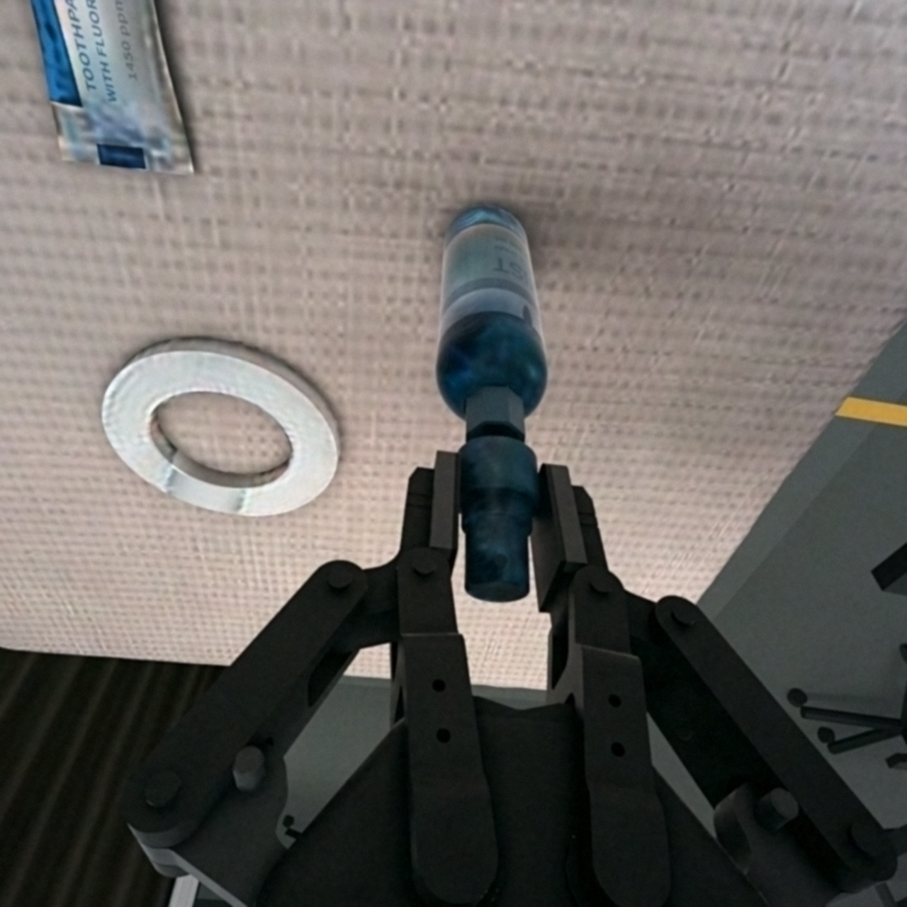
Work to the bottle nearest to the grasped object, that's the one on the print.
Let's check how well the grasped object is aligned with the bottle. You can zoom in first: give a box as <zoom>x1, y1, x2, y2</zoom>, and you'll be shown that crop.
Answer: <zoom>360, 380, 640, 660</zoom>
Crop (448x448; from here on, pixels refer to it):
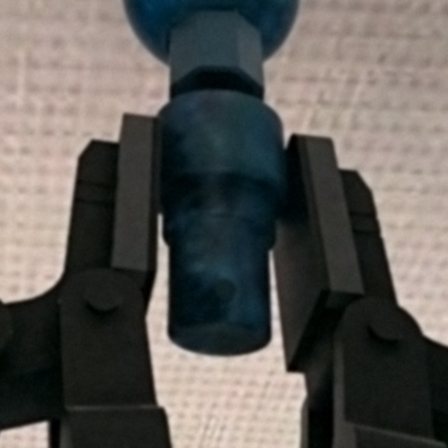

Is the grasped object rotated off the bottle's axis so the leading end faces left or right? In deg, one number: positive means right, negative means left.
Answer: 3

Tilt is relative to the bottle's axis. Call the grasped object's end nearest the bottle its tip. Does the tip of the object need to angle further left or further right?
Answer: Further left

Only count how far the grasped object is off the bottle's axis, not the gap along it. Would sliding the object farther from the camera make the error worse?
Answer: Yes

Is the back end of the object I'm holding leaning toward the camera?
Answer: No.

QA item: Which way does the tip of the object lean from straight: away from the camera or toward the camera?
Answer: The tip leans 12° toward the camera.

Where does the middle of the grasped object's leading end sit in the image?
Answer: (218, 125)

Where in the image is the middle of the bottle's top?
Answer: (216, 103)

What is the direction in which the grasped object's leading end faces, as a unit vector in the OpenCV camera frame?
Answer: [0.06, -0.83, 0.56]

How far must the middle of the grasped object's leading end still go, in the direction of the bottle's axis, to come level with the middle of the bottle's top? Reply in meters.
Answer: 0.004 m

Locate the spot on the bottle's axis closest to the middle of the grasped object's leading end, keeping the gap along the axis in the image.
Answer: (216, 116)

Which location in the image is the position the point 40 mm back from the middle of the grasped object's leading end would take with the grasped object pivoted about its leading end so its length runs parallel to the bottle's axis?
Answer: (226, 302)

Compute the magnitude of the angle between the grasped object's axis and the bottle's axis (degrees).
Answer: 13°
